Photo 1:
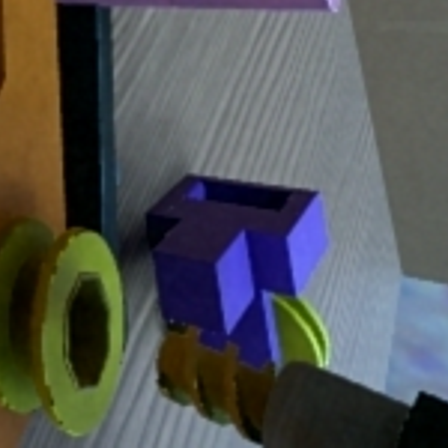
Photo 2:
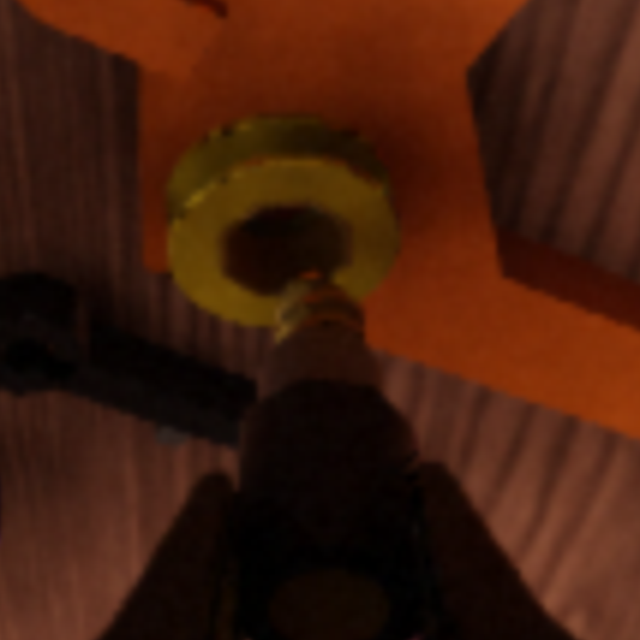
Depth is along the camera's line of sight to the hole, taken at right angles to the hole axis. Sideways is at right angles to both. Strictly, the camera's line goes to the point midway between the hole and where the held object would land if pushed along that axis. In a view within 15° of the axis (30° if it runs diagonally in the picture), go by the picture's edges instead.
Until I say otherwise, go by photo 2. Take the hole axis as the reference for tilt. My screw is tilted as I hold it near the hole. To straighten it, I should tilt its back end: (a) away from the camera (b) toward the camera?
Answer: a

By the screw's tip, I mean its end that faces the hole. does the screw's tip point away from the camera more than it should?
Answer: yes

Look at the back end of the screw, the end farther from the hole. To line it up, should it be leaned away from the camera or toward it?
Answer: Away

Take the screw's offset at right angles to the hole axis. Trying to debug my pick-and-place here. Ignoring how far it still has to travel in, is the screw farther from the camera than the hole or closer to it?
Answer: Closer

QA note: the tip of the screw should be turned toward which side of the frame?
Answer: Left

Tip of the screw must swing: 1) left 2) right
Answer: 1

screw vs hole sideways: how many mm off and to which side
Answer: 3.5 mm, right

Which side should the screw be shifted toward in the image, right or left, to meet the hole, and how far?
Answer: Left, 3.5 mm

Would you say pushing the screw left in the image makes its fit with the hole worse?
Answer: No
